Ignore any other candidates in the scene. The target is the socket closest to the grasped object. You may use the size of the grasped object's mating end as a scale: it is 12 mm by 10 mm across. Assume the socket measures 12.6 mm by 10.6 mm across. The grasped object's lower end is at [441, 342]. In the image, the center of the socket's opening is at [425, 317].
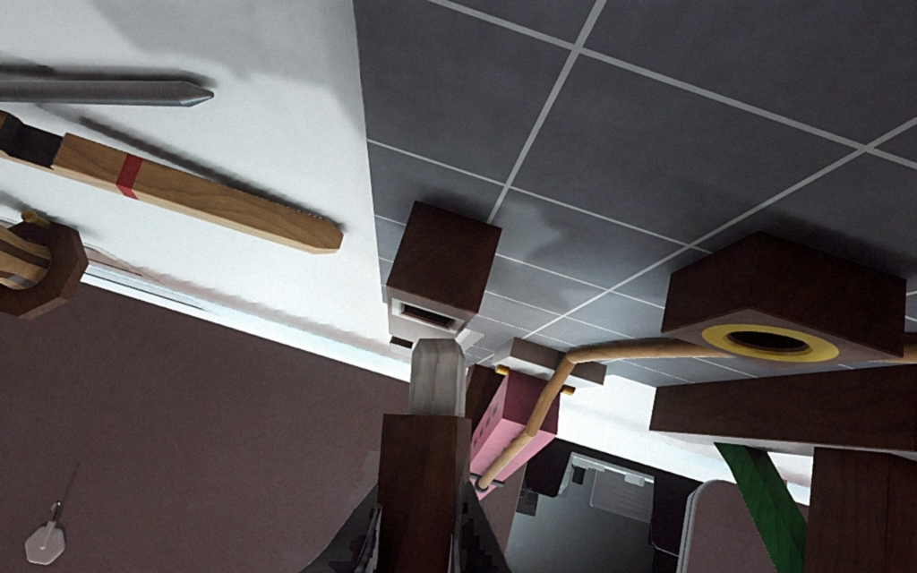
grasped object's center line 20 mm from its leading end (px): [436, 436]
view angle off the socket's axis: 79°
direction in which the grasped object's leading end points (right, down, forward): [0.04, -0.96, 0.28]
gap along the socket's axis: 4 mm
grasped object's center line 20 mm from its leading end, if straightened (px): [413, 432]
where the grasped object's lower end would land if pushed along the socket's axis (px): [446, 325]
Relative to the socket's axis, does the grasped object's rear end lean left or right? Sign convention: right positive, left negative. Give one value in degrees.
14
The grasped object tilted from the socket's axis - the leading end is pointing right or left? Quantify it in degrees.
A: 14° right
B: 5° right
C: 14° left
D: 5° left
C
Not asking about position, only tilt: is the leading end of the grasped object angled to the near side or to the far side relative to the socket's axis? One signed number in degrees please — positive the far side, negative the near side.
2
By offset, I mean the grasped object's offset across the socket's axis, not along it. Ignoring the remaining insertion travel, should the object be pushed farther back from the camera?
No.
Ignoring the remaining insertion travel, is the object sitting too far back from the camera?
Yes.
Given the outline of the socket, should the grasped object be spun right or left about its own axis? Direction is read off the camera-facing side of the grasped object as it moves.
right
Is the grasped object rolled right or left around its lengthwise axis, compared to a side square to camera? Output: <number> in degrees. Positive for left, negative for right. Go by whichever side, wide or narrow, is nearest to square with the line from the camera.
12
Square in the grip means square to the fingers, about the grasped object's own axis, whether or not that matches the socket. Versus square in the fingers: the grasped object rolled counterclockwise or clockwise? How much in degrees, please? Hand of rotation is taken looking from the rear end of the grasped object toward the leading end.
8° counterclockwise
